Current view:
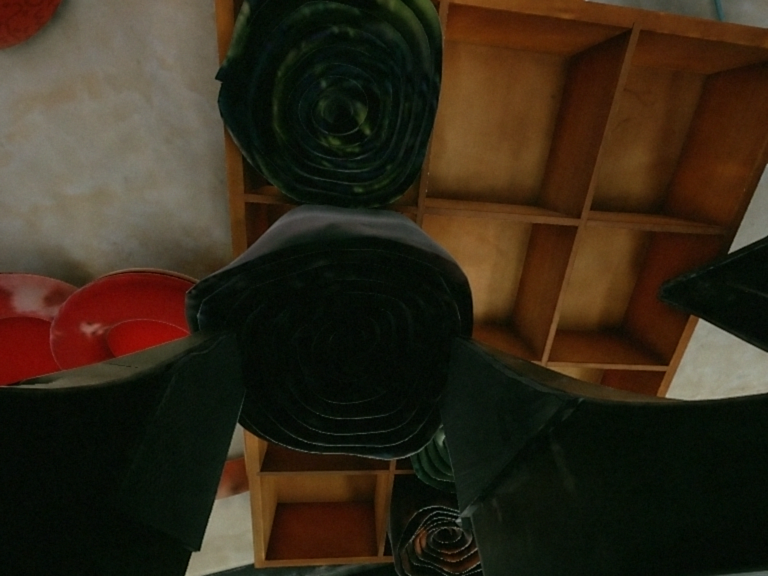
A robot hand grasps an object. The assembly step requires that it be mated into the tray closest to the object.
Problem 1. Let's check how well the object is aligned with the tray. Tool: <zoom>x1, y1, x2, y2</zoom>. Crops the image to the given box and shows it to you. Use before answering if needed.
<zoom>170, 30, 540, 400</zoom>
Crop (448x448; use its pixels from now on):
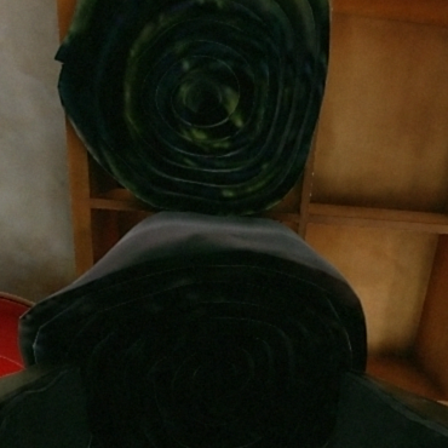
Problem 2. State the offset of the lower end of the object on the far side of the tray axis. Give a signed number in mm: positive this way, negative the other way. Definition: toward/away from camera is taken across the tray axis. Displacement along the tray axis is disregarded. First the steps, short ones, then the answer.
Leading end at [214, 311], tray at [195, 311]
Gap along the axis ≈ 2.0 mm
Pushed straight in, it lands at [214, 309]
Its miss has a component of 4.0 px toward the camera
Scale that way ≈ 2.21 px/mm
Offset = 4.0 / 2.21 = 1.8 mm
Final answer: -1.8
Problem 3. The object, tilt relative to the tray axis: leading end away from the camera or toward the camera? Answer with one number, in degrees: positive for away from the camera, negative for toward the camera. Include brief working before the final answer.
Leading end at [214, 311]
50 mm back along its center line: [213, 366]
If it were straight, that would be at [211, 368]
The difference has a component of 2.1 px toward the camera
At about 2.89 px/mm, that's 2.1 / 2.89 = 0.7 mm
Its back end leans asin(0.7 / 50) = 1° that way, so its leading end points away from the camera
Final answer: +1
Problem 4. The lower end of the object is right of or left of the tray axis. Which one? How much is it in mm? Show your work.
Leading end at [214, 311], tray at [195, 311]
Gap along the axis ≈ 2.0 mm
Pushed straight in, it lands at [214, 309]
Its miss has a component of 18.9 px right
Scale that way ≈ 2.38 px/mm
Offset = 18.9 / 2.38 = 7.9 mm
Final answer: right, 7.9 mm
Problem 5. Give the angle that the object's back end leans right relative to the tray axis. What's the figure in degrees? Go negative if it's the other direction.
0
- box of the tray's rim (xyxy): [89, 206, 301, 397]
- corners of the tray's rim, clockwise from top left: [89, 206], [301, 222], [280, 397], [99, 392]
